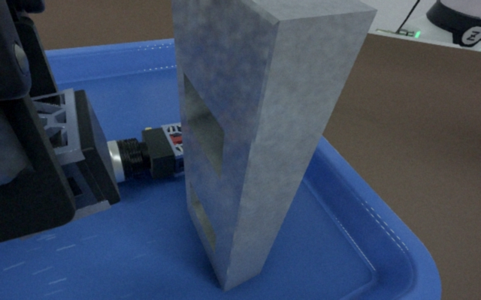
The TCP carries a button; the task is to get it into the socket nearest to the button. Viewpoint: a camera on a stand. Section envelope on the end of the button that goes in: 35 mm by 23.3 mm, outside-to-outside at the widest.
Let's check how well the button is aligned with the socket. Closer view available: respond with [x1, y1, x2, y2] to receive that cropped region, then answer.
[10, 0, 290, 280]
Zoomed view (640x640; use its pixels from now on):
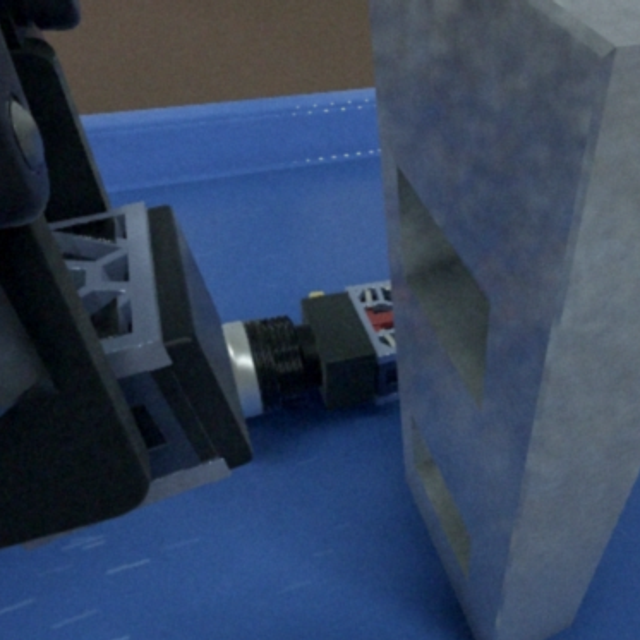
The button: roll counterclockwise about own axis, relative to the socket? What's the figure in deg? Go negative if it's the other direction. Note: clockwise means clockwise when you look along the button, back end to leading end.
+8
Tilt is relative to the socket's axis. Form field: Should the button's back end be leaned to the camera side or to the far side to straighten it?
The back end should be leaned 2° to the camera side.
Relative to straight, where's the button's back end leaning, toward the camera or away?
It's leaning away from the camera.
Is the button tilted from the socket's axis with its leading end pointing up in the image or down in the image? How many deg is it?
Up, 2 degrees
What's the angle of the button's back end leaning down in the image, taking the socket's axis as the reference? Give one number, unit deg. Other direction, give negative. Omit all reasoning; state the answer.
+2
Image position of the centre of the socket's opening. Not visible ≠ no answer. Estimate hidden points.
[438, 286]
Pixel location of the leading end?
[210, 325]
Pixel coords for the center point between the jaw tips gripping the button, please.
[58, 400]
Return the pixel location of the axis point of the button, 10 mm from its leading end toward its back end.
[130, 348]
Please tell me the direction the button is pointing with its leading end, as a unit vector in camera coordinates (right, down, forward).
[0.88, -0.32, 0.35]
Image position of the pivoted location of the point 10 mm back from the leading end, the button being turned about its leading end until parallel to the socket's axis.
[128, 345]
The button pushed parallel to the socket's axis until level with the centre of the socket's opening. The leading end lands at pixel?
[435, 270]
